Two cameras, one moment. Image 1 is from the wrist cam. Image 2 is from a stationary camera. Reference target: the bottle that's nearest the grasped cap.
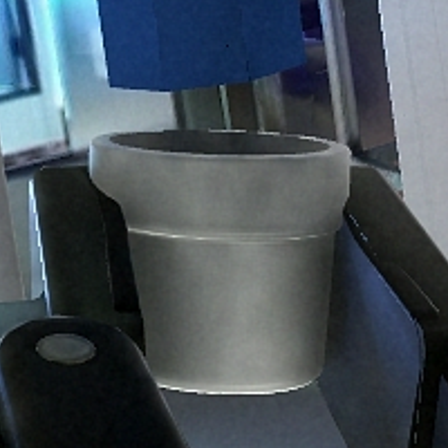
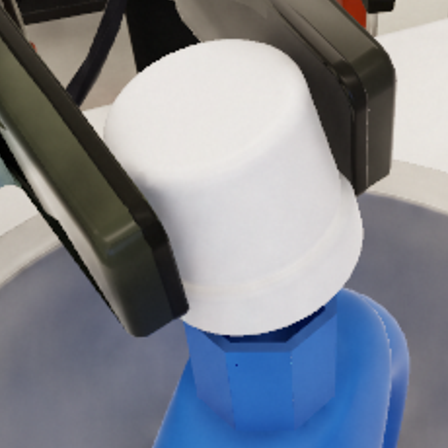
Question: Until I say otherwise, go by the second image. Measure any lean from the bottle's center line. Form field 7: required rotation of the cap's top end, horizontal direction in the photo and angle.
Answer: Right, 12°
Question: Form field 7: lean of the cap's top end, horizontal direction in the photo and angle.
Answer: Left, 12°
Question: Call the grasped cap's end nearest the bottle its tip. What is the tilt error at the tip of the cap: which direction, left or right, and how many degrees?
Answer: Right, 12°
